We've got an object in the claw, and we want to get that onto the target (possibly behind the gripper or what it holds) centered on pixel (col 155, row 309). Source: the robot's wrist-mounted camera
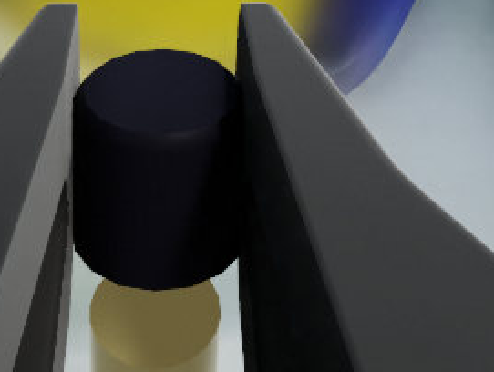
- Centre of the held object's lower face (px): [159, 234]
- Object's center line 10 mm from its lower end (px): [161, 131]
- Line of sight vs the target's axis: 40°
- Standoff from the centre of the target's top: 7.0 mm
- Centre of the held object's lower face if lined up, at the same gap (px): [156, 250]
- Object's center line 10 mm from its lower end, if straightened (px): [161, 145]
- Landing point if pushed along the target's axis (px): [158, 293]
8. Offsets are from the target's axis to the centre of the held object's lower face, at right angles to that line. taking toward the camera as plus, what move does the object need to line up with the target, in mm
+1.7 mm
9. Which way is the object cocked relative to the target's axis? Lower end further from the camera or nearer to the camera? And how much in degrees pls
10° nearer
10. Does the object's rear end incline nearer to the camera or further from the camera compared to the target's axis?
Further
